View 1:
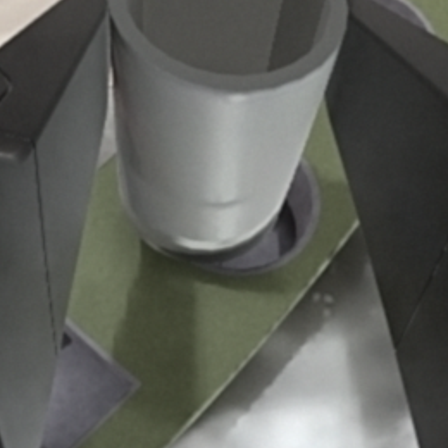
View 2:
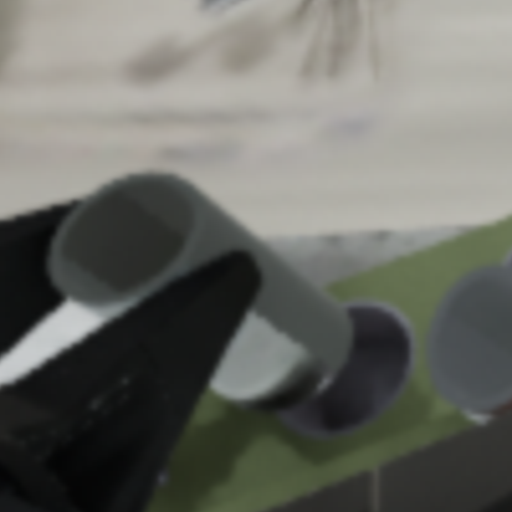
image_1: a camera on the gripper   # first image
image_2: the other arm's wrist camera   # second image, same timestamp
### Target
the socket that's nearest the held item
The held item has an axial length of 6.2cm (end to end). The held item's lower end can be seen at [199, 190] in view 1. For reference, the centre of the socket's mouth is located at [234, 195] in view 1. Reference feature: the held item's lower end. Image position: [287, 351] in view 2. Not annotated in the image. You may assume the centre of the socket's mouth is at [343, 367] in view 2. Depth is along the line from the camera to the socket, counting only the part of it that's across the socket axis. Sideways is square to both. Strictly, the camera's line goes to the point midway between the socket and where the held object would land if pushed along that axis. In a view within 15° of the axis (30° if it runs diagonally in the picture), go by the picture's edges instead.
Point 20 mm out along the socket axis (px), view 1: [244, 156]
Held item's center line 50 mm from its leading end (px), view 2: [162, 262]
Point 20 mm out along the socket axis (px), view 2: [298, 338]
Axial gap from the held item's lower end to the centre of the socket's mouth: 10.4 mm
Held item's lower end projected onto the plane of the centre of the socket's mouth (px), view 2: [311, 365]
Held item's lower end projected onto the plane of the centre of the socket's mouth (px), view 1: [197, 208]

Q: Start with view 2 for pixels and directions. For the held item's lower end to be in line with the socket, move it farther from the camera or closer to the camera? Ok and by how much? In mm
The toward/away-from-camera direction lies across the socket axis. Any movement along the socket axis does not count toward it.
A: Closer, 8.3 mm

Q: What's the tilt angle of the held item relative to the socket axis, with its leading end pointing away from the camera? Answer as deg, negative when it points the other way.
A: 0

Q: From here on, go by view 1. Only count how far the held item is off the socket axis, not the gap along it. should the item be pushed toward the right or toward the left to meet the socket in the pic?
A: toward the right

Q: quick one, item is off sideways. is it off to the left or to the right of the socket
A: to the left
